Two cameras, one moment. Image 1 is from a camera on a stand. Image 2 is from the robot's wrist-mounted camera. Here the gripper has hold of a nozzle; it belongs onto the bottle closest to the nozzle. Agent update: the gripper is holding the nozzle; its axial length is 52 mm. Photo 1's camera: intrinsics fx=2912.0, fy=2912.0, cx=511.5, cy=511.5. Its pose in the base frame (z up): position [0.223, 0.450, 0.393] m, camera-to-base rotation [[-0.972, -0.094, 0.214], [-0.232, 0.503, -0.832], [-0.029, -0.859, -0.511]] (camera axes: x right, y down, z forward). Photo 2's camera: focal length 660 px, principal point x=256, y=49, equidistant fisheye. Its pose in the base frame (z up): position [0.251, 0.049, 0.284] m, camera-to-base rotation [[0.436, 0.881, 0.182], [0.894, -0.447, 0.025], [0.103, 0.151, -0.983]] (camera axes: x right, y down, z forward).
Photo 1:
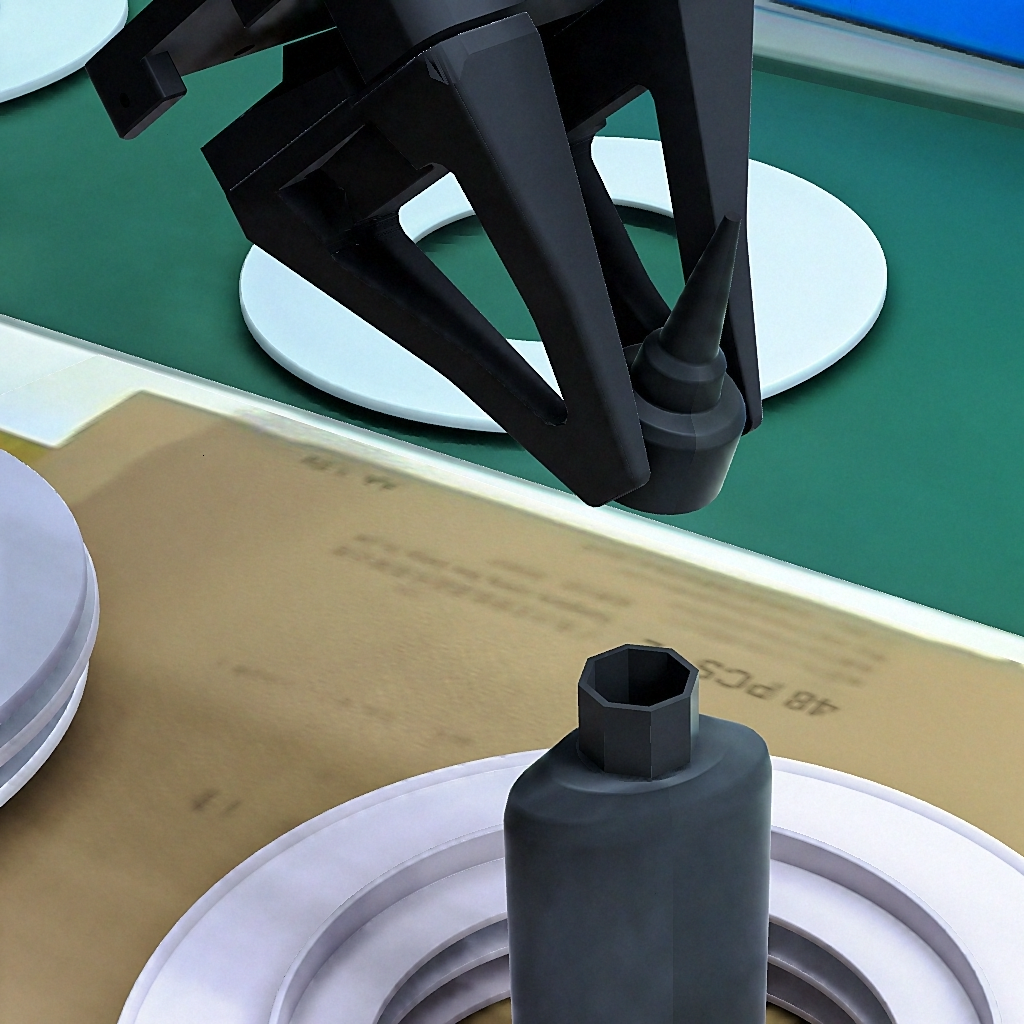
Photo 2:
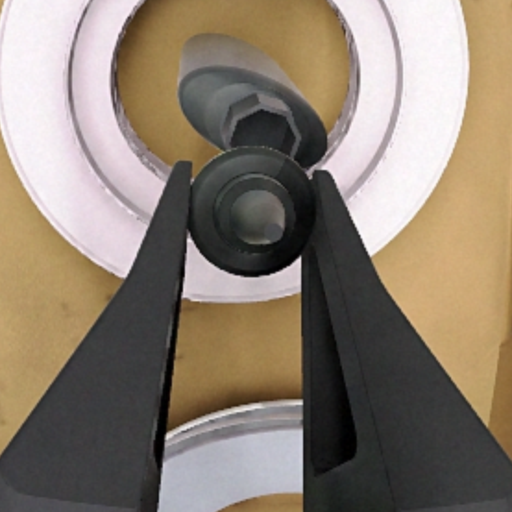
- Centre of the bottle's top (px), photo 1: x=638, y=677
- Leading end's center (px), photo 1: x=647, y=462
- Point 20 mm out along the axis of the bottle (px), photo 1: x=638, y=577
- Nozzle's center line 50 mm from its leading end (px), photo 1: x=729, y=226
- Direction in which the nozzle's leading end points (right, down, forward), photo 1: [-0.23, 0.73, 0.65]
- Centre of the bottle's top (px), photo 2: x=262, y=141
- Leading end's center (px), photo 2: x=247, y=207
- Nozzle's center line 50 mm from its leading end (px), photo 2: x=272, y=231
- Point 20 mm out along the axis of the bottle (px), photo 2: x=272, y=164
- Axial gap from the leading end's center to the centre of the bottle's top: 37.5 mm
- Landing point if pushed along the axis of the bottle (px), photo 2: x=235, y=154
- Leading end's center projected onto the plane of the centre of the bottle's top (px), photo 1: x=648, y=650
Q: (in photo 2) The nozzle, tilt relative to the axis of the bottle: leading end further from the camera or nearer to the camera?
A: Further
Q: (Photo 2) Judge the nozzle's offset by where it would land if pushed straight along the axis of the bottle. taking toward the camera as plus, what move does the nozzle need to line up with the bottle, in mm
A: +1.4 mm
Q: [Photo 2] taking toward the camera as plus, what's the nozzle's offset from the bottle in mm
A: -1.4 mm
